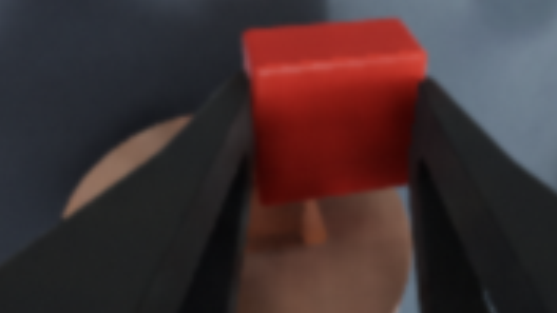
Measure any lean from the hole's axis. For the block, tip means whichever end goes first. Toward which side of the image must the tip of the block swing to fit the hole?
Left
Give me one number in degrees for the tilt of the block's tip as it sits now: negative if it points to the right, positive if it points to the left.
-5.9°
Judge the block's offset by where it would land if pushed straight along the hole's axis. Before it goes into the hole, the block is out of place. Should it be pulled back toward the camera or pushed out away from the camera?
Pulled back
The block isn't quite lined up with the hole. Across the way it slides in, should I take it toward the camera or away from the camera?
toward
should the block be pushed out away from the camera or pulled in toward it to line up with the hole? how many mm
pulled in toward the camera, 2.1 mm
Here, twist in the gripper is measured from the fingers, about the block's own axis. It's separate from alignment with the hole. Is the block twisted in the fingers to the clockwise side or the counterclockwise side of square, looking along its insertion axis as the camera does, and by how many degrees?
the counterclockwise side, 13.7 degrees
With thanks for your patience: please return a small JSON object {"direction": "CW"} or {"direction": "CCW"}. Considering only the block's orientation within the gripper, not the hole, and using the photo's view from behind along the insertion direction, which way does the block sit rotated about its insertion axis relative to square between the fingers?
{"direction": "CCW"}
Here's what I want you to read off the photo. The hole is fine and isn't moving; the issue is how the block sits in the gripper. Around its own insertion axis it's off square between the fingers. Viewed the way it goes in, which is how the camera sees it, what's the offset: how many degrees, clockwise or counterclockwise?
13.7 degrees counterclockwise
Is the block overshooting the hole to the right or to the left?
right
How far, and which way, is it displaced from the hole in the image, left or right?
16.4 mm right
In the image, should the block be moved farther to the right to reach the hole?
No
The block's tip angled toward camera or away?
toward
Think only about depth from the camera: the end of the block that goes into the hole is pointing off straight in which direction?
Toward the camera
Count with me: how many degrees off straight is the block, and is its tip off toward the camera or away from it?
6.0 degrees, toward the camera.
